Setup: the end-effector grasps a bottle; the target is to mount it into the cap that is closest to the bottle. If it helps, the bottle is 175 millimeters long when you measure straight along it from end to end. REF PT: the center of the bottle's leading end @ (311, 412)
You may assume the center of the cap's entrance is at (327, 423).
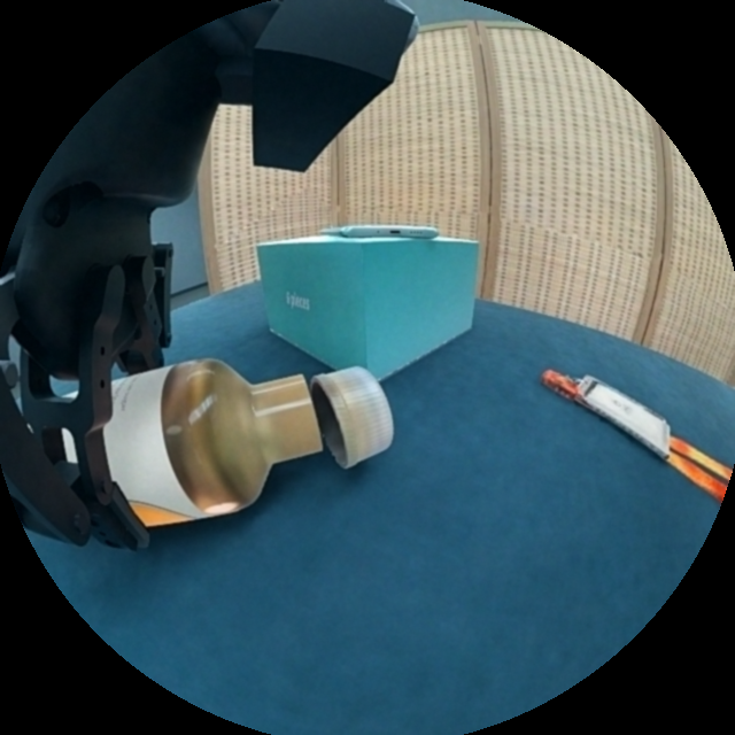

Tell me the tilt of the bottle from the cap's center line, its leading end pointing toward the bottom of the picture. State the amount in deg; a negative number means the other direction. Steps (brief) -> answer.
Leading end at (311, 412)
50 mm back along its center line: (202, 438)
If it were straight, that would be at (201, 445)
The difference has a component of 7.5 px toward the top of the picture
At about 2.38 px/mm, that's 7.5 / 2.38 = 3.2 mm
Its rear end leans asin(3.2 / 50) = 4° that way, so its leading end points toward the bottom of the picture
Final answer: 4
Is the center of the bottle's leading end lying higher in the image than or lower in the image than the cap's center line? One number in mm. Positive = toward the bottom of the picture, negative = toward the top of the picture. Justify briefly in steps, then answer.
Leading end at (311, 412), cap at (327, 423)
Gap along the axis ≈ 4.6 mm
Pushed straight in, it lands at (321, 409)
Its miss has a component of 15.2 px toward the top of the picture
Scale that way ≈ 2.32 px/mm
Offset = 15.2 / 2.32 = 6.6 mm
Final answer: -6.6
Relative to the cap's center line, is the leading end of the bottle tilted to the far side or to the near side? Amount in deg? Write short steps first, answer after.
If it were straight, the bottle would be seen about 80° from end-on
It's seen about 86° from end-on
Its rear end leans 86 - 80 = 6° to the far side, so its leading end points to the near side
Final answer: 6° to the near side
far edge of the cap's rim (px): (319, 424)
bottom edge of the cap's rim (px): (341, 464)
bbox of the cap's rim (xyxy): [311, 381, 345, 463]
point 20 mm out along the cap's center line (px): (282, 438)
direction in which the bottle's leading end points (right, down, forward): [0.92, -0.22, 0.32]
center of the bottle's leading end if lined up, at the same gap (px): (317, 426)
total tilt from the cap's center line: 6°
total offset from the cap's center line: 7.1 mm
